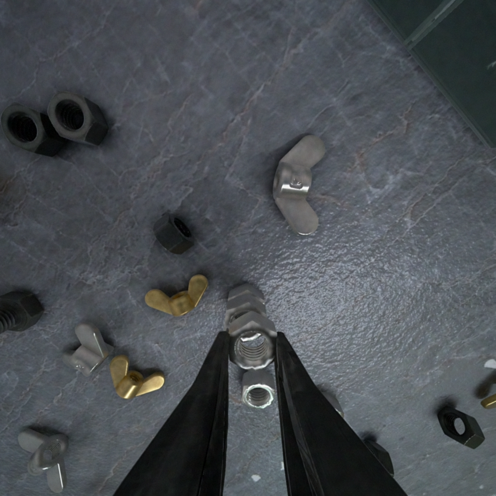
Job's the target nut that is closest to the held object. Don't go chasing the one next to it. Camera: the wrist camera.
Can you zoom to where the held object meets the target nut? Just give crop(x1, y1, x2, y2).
crop(190, 270, 290, 370)
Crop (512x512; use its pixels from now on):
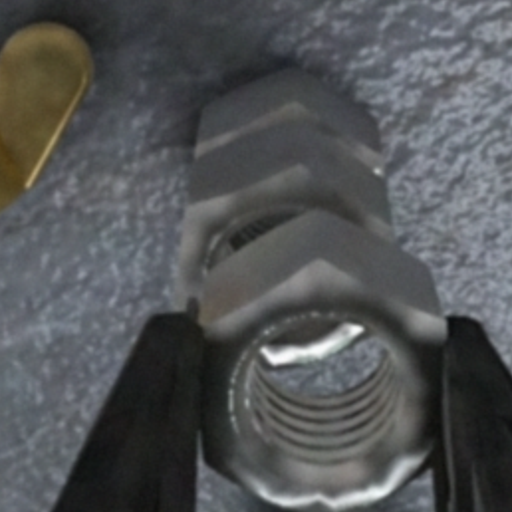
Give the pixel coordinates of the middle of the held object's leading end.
[319, 323]
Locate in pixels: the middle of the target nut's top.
[282, 278]
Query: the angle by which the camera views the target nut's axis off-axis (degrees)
35 deg
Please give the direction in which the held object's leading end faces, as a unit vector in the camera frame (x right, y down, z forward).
[-0.01, -0.12, 0.99]
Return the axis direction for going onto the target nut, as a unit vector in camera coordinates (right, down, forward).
[-0.01, -0.23, 0.97]
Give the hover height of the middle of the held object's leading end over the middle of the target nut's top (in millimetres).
5.4 mm
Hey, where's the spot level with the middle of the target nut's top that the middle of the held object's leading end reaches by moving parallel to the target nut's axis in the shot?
[317, 291]
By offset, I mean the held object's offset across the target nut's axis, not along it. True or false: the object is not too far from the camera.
False
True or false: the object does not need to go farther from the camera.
True
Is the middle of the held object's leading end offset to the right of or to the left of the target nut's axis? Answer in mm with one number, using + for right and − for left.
+3.9
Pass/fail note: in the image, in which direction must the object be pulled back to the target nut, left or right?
Left
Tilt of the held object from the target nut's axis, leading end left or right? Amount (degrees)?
0 deg
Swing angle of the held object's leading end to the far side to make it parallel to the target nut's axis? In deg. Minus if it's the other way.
-7
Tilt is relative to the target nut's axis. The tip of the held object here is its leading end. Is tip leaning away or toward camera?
away
